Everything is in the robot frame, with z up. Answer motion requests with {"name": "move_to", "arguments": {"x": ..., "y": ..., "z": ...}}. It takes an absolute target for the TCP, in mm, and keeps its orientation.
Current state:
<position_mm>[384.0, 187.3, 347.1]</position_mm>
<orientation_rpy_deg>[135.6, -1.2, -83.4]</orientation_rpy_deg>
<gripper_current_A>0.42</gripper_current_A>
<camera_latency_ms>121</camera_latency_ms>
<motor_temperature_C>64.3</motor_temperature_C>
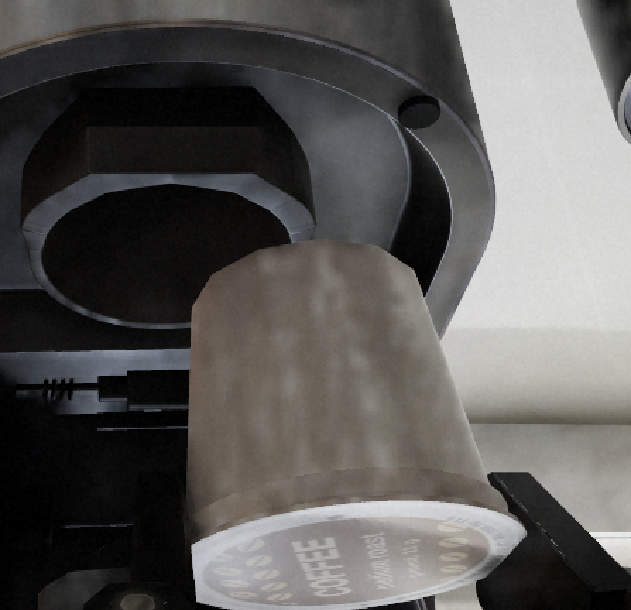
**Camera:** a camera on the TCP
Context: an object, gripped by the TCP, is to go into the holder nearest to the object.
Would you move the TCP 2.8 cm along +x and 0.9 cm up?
{"name": "move_to", "arguments": {"x": 412.0, "y": 187.3, "z": 356.1}}
